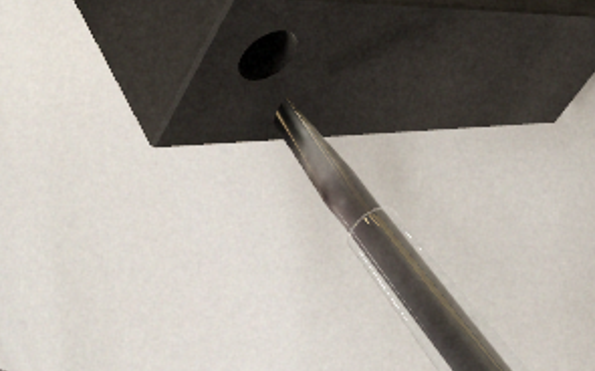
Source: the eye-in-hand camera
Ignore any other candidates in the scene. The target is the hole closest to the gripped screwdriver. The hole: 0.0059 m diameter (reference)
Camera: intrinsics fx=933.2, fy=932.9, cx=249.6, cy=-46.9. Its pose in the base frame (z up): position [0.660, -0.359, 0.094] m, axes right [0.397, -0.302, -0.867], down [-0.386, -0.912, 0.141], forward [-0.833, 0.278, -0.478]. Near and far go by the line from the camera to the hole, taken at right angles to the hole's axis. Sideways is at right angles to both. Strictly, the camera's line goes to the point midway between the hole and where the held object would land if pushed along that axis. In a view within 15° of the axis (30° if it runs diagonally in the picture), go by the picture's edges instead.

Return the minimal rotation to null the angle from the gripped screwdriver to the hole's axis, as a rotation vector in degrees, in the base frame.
[-2, -1, -2]
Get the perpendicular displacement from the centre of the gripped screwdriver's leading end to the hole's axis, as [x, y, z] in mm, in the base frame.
[4.4, 2.5, 1.2]
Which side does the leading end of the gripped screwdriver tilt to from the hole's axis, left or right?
left
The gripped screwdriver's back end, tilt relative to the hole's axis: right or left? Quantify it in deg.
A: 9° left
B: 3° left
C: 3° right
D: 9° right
C
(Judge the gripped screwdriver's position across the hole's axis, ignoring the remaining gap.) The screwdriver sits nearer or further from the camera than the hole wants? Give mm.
Further, 4.9 mm.
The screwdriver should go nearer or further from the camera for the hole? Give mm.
Nearer, 4.9 mm.
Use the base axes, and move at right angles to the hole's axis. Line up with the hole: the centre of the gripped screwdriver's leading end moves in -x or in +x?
+x
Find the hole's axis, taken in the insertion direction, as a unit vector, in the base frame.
[-0.49, 0.87, 0.00]
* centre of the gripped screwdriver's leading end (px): (280, 110)
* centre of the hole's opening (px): (268, 56)
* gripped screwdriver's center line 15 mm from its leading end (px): (377, 236)
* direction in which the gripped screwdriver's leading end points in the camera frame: [-0.50, -0.57, 0.65]
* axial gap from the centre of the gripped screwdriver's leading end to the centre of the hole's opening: 2.3 mm
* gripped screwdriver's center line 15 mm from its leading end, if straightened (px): (369, 243)
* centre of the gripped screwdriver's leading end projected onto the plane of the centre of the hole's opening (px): (268, 93)
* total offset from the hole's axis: 5.2 mm
